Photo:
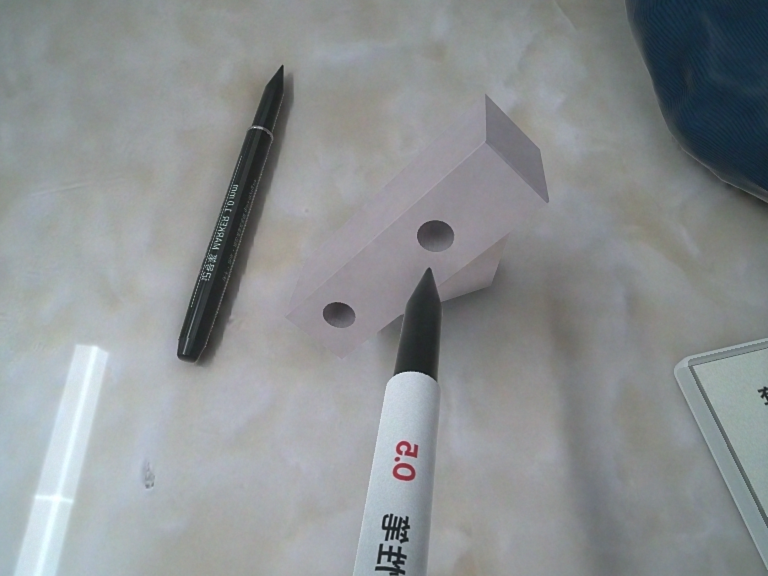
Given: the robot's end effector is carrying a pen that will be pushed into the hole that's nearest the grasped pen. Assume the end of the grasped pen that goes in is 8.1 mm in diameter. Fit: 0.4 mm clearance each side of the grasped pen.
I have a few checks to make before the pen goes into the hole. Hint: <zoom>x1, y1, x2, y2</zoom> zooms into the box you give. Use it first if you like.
<zoom>330, 190, 500, 360</zoom>
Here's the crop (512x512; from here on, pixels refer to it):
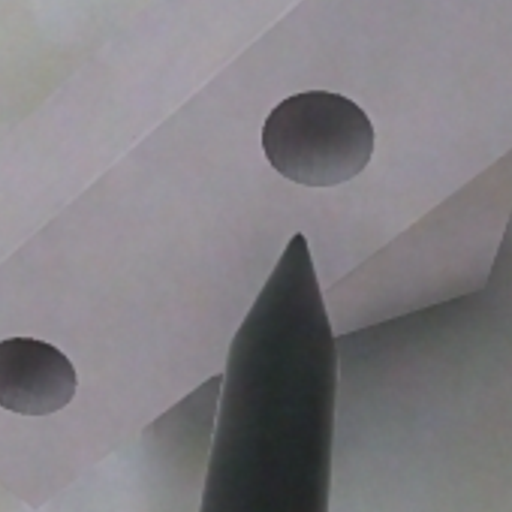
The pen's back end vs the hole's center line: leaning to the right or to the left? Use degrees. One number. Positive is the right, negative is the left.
-1
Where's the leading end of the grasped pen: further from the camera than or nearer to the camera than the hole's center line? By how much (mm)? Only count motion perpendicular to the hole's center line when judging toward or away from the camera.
2.9 mm further
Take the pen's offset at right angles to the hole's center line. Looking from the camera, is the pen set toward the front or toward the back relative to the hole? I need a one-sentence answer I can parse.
It is set toward the back.
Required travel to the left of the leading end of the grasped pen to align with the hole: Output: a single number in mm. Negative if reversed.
-0.7
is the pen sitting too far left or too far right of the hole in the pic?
too far left
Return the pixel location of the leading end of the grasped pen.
[299, 233]
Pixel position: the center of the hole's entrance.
[318, 139]
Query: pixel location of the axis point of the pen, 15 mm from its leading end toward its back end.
[284, 353]
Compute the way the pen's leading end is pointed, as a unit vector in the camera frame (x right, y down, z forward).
[0.13, -0.59, 0.80]
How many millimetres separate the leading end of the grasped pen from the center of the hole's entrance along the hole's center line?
9.1 mm
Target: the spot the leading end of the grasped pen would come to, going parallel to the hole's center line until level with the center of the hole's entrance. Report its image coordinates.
[306, 169]
